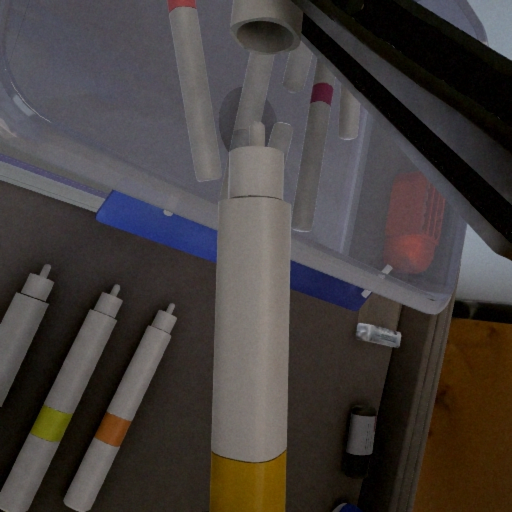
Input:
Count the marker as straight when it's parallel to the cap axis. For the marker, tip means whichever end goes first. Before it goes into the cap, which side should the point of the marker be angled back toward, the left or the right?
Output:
It should be angled back toward the right.
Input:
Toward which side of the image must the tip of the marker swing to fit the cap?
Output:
Right
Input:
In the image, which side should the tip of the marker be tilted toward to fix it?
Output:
Right
